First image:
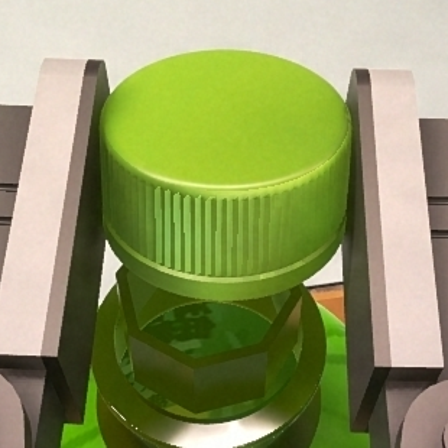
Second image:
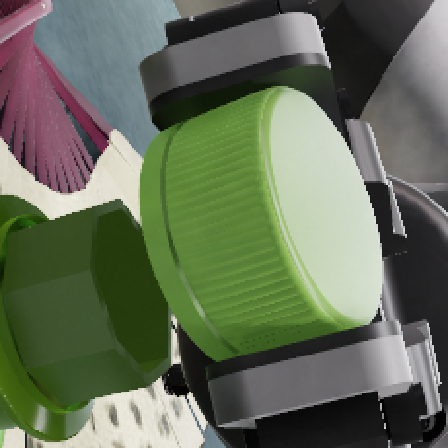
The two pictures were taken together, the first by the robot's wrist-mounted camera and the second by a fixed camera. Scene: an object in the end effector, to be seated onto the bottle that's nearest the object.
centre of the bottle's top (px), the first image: (208, 284)
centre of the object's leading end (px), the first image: (224, 214)
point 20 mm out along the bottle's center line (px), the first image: (207, 189)
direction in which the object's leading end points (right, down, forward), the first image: [-0.02, 0.83, 0.56]
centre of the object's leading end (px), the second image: (214, 245)
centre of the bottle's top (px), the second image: (134, 289)
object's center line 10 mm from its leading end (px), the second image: (286, 220)
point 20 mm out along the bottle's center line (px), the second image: (284, 246)
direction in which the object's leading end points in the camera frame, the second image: [-0.70, 0.30, 0.64]
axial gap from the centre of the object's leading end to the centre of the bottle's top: 12.2 mm
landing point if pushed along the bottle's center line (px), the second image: (124, 271)
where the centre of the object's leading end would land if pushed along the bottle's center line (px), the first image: (224, 269)

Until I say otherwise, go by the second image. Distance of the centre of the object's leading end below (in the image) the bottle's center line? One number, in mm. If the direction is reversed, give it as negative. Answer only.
-2.5

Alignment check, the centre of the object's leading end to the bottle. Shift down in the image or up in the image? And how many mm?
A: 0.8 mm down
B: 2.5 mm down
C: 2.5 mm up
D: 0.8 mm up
B

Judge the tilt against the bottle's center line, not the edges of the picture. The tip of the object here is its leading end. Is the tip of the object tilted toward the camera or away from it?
away

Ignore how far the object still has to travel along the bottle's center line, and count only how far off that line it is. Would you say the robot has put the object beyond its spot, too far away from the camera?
No

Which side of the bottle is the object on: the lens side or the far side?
the lens side

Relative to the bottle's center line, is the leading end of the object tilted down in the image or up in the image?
down
